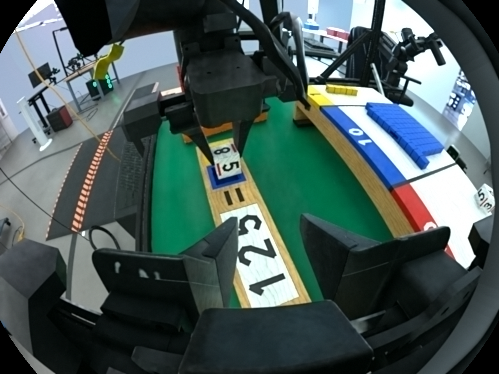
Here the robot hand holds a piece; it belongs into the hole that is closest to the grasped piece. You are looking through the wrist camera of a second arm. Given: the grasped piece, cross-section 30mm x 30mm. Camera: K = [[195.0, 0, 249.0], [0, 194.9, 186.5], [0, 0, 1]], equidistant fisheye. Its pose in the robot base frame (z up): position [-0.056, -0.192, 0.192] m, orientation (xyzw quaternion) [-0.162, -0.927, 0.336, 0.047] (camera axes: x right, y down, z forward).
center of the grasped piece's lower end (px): [227, 169]
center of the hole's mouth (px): [225, 173]
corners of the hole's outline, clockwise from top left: [211, 168], [233, 162], [240, 178], [216, 185]
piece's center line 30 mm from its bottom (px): [224, 150]
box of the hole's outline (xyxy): [211, 162, 240, 185]
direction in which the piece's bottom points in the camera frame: [0.07, 0.70, 0.71]
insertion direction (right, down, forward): [0.02, 0.64, 0.77]
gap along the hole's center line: 2.6 mm
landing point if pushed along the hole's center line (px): [227, 170]
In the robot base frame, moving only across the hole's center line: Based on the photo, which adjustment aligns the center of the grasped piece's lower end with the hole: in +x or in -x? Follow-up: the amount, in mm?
+x, 4.1 mm
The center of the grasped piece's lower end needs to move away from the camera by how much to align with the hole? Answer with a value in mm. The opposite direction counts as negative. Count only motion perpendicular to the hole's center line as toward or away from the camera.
-4.2
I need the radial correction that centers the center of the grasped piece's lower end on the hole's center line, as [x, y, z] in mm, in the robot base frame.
[4.1, 3.6, 0.0]
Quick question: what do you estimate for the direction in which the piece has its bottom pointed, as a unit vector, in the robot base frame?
[-0.02, 0.09, -1.00]
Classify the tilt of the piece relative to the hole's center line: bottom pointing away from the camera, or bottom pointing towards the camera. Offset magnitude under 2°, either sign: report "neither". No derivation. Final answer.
towards
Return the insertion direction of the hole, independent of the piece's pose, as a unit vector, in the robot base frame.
[0.00, 0.00, -1.00]
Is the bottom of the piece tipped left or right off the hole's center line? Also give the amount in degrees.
right, 2°
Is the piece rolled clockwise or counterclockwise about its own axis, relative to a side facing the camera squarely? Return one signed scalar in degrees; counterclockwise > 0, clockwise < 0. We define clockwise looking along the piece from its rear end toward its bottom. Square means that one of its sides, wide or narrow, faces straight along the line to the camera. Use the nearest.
7
